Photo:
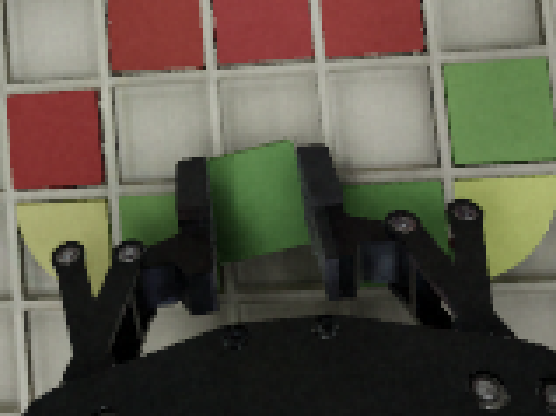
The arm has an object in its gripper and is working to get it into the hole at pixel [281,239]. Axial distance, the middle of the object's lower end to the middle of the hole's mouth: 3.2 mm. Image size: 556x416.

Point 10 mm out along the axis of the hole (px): [283, 254]
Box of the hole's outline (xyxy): [226, 185, 338, 293]
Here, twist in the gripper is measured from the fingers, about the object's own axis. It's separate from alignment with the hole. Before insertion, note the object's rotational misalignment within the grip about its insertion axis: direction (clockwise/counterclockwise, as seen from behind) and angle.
Counterclockwise, 8°
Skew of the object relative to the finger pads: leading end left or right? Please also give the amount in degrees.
Can't tell exactly from this view: somewhere between 29° left and 28° right. I'd look again from closer, or from another side.
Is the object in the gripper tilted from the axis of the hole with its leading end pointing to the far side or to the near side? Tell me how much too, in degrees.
Far side, 3°
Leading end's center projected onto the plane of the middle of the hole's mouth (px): [255, 194]
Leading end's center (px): [255, 198]
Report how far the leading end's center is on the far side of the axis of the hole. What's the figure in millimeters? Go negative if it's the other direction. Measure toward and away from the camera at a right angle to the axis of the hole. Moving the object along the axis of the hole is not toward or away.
-11.8
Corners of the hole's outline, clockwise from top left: [226, 190], [328, 185], [338, 289], [235, 293]
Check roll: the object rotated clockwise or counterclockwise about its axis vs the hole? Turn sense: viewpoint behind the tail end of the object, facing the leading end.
Counterclockwise
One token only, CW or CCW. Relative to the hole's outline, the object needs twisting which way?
CW
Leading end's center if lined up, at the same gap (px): [282, 244]
